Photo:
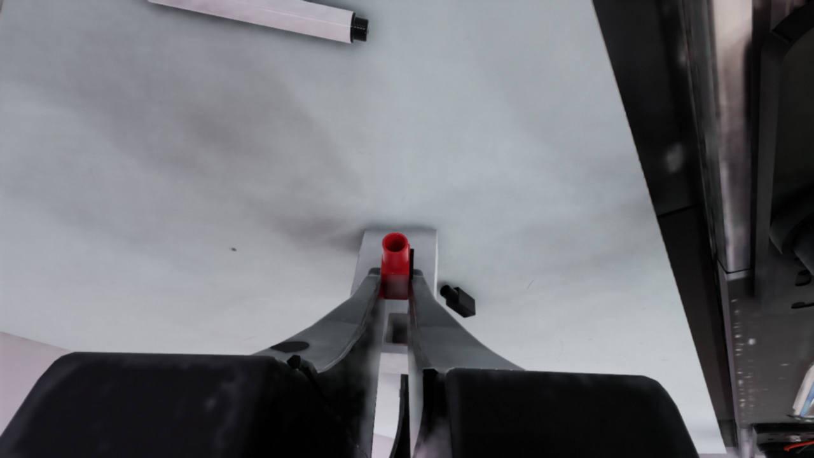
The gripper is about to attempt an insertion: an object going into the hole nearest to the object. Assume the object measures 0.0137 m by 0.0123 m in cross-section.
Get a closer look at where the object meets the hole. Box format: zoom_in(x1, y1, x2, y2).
zoom_in(310, 200, 480, 370)
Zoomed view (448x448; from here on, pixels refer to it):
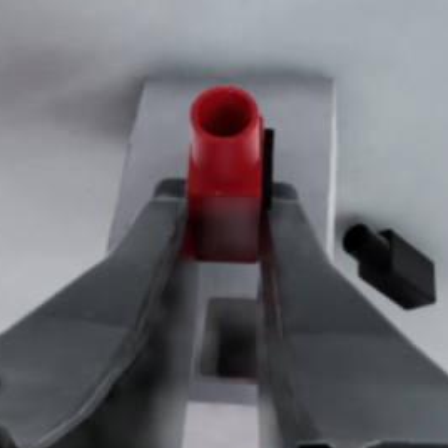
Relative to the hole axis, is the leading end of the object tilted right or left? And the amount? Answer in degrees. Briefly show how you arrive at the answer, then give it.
Leading end at (233, 224)
30 mm back along its center line: (230, 126)
If it were straight, that would be at (210, 114)
The difference has a component of 16.7 px right
At about 7.32 px/mm, that's 16.7 / 7.32 = 2.3 mm
Its back end leans asin(2.3 / 30) = 4° that way, so its leading end points left
Final answer: 4° left
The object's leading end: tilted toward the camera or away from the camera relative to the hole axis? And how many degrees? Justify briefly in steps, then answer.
If it were straight, the object would be seen about 31° from end-on
It's seen about 26° from end-on
Its back end leans 31 - 26 = 5° toward the camera, so its leading end points away from the camera
Final answer: 5° away
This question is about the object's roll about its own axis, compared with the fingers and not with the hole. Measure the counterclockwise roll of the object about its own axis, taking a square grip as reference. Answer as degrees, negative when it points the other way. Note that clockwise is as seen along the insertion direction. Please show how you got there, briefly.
Across its leading end, its midline runs from (195, 223) to (271, 226)
Square in the fingers, that would run from (195, 223) to (271, 225)
So it's rolled about 1° clockwise
Final answer: -1
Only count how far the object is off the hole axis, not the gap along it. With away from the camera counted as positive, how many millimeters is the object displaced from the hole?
7.4 mm
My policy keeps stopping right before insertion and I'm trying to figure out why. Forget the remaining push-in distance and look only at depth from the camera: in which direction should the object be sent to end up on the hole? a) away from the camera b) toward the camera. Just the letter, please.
b
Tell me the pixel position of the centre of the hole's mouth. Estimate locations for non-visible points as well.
(240, 336)
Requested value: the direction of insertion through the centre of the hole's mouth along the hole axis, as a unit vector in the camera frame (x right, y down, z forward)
[0.09, 0.64, 0.77]
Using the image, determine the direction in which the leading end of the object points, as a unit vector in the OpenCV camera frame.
[-0.01, 0.58, 0.81]
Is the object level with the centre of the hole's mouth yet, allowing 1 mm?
no
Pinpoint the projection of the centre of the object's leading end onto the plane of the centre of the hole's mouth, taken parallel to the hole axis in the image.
(248, 296)
